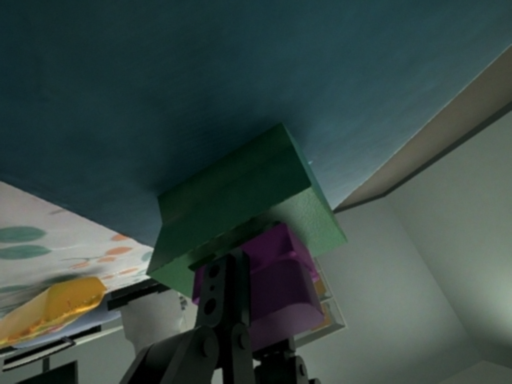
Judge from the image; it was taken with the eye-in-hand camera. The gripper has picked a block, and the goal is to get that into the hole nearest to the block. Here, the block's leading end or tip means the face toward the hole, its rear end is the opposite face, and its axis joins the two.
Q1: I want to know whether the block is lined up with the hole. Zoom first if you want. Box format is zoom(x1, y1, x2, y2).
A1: zoom(110, 124, 370, 384)
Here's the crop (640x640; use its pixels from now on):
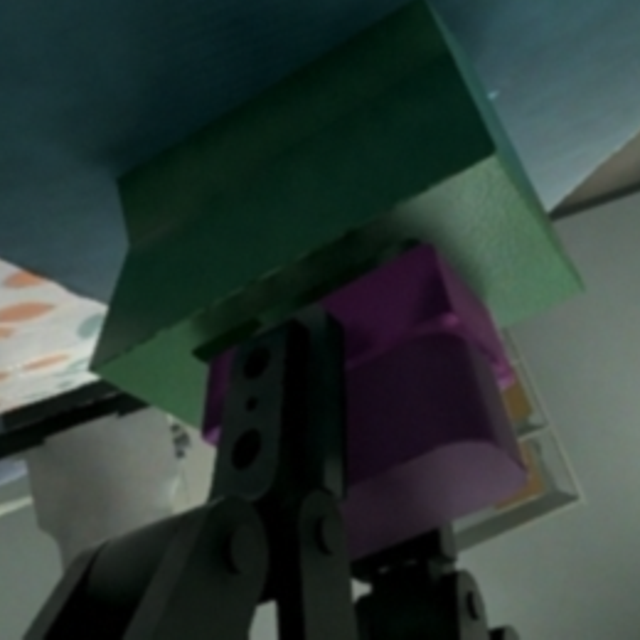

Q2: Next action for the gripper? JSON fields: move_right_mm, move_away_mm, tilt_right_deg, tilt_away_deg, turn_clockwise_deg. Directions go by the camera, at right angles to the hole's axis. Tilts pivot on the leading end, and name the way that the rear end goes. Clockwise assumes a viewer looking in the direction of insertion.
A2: {"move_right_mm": -3.4, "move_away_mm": 0.8, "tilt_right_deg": -2, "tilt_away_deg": 1, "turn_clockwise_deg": 0}

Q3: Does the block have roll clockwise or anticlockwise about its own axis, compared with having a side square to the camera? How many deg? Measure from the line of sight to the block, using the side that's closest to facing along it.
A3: 30° anticlockwise

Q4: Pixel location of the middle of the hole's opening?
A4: [335, 332]

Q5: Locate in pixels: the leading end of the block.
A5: [349, 337]

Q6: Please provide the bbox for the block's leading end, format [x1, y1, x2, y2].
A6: [205, 239, 492, 414]

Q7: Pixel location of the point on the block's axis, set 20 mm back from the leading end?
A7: [358, 414]

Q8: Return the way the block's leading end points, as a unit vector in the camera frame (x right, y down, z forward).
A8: [-0.11, -0.59, 0.80]

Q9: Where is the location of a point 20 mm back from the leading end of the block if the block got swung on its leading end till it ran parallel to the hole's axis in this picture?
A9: [356, 415]

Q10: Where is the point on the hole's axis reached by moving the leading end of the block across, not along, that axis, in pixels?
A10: [335, 340]

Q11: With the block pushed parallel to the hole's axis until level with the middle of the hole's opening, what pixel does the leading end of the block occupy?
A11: [349, 329]

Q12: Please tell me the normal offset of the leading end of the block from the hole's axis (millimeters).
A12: 4
